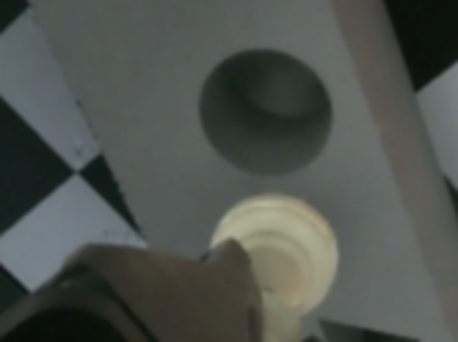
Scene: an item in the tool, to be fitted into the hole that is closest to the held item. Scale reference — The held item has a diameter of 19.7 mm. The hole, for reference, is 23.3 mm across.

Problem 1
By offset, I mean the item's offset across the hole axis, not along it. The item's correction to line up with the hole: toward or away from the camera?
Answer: Toward
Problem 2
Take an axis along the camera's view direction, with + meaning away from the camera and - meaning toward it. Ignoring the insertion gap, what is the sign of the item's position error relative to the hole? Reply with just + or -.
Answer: +
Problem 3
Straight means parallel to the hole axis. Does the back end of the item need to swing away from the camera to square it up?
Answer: Yes
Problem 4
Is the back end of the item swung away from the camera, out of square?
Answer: No
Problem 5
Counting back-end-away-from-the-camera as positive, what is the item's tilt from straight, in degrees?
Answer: -4.6 degrees
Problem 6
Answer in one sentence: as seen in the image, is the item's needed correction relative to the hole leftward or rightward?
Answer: Its needed correction is leftward.
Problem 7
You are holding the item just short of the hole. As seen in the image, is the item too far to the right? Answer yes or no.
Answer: Yes
